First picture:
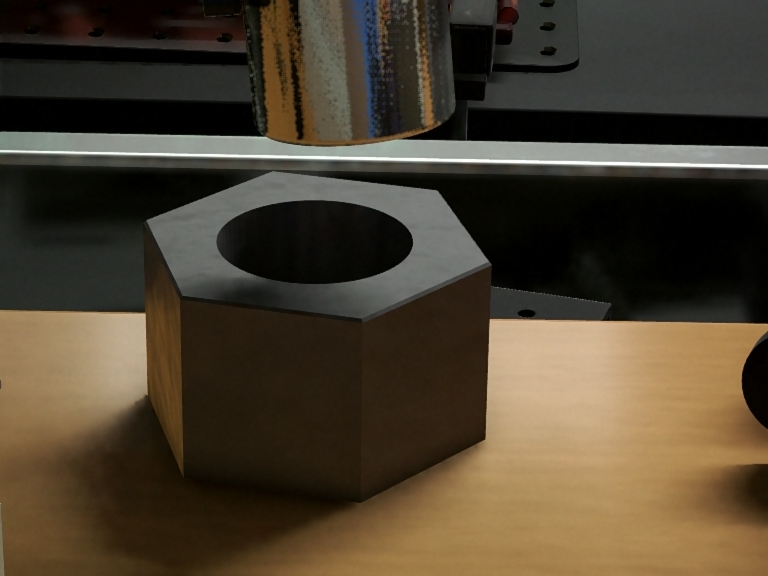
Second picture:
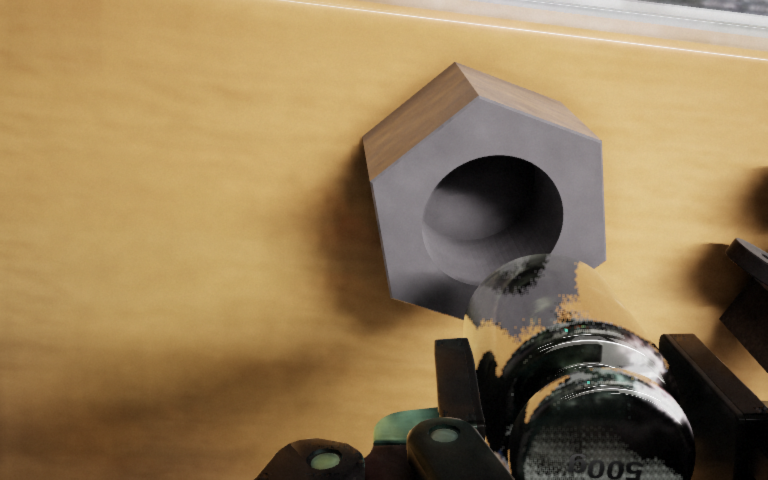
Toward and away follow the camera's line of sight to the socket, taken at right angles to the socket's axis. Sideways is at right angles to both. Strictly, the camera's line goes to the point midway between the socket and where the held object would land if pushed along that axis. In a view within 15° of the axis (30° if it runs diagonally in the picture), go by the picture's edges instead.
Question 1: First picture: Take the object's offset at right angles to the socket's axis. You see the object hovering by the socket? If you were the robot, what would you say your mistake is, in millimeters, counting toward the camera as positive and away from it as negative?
+13 mm

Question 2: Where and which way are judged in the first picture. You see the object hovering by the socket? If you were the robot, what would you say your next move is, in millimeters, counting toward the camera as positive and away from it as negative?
-13 mm

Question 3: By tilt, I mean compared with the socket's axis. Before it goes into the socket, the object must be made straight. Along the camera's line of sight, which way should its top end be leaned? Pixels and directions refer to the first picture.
Toward the camera

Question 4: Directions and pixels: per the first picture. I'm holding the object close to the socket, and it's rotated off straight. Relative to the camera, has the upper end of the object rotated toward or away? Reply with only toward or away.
away

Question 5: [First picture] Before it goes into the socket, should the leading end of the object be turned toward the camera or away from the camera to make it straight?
away

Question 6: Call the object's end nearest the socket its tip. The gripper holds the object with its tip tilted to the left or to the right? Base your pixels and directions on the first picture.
The tip is tilted to the right.

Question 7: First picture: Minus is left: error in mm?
8 mm
